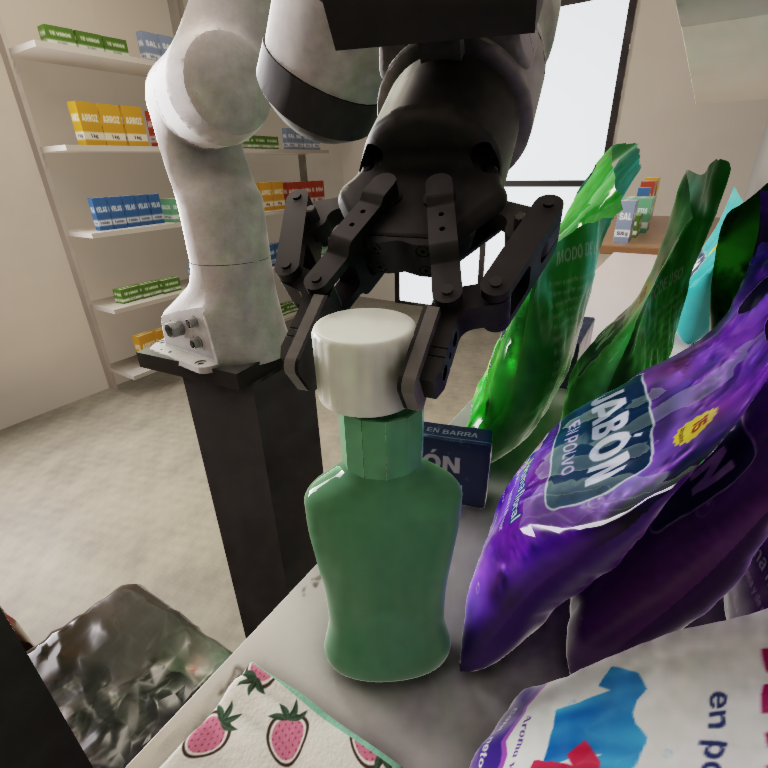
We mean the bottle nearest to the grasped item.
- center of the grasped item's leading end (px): (368, 392)
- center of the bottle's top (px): (381, 400)
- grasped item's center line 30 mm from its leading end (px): (364, 328)
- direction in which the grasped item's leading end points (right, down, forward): [0.03, 0.87, 0.49]
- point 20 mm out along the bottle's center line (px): (379, 357)
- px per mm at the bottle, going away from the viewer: 1.1
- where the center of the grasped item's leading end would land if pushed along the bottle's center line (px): (368, 398)
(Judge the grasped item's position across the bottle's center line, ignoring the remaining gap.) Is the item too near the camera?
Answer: No
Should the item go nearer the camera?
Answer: Yes
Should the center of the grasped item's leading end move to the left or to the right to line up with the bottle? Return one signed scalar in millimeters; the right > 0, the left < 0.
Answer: 5.6
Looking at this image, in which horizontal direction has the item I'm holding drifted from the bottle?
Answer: To the left.
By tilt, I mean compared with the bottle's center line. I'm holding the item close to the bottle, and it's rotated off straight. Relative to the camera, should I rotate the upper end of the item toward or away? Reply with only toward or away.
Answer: away
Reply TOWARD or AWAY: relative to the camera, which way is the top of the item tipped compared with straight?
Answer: TOWARD
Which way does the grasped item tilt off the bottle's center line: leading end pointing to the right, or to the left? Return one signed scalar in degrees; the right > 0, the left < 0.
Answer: 0
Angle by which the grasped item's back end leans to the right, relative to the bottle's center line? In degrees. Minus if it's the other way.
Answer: 0
